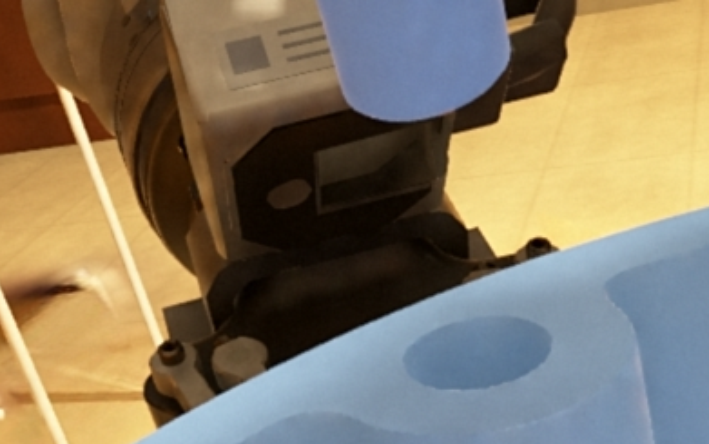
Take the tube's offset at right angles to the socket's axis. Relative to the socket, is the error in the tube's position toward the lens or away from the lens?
Toward the lens
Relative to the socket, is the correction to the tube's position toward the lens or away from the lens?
Away from the lens
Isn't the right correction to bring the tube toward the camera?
No
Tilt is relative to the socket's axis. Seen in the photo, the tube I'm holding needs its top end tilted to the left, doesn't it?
No
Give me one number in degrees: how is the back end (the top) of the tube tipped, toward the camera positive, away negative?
+13°
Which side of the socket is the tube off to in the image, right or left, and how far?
Left, 1.2 mm
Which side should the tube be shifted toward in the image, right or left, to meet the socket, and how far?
Right, 1.2 mm
